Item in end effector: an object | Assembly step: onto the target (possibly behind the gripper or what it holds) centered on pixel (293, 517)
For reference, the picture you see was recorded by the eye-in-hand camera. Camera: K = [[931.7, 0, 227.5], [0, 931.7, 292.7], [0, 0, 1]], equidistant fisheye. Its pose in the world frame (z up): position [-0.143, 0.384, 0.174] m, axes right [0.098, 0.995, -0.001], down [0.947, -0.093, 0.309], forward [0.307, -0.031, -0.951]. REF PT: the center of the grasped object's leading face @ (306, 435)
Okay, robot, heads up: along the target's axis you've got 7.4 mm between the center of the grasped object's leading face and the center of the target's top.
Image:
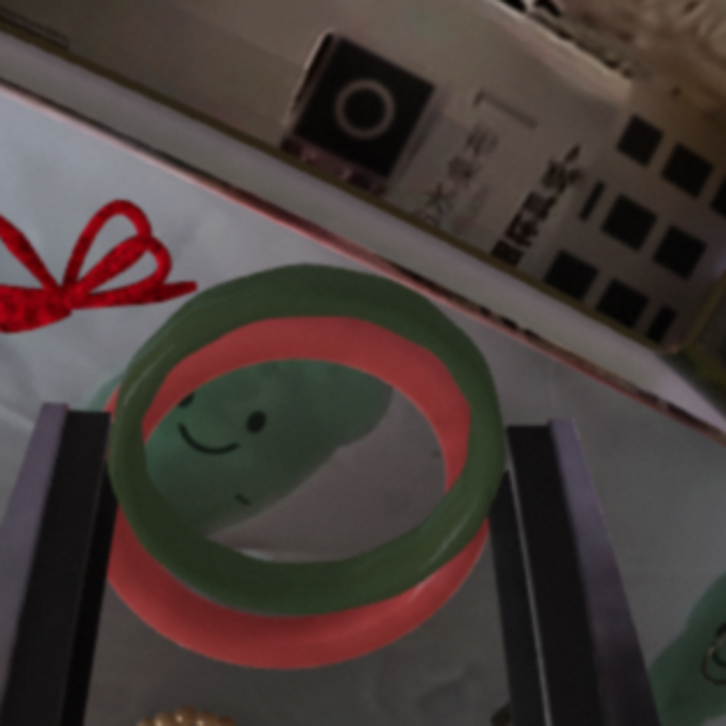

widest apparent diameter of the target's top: 409 px
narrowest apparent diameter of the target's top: 344 px
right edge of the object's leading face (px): (492, 412)
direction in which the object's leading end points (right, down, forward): [0.04, -0.42, 0.91]
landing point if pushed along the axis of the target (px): (303, 417)
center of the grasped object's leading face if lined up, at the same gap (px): (295, 537)

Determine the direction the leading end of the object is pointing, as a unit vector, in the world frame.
[-0.12, 0.05, -0.99]

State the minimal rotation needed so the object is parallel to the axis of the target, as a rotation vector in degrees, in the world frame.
[-3, -7, 0]

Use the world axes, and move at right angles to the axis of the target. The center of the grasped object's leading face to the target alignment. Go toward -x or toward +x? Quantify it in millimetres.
+x, 22 mm

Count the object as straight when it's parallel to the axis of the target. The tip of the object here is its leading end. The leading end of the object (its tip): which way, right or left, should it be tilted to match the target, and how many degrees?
Left, 3°

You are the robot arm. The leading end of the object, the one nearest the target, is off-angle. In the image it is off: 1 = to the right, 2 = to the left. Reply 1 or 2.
1

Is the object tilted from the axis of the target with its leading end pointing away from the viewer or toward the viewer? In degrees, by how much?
toward, 7°

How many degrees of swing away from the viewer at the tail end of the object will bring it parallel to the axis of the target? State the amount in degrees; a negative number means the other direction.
-7

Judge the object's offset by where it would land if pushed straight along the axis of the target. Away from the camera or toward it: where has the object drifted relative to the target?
Toward it

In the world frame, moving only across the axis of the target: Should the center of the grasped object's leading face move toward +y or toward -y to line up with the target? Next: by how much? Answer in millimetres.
-y, 3 mm
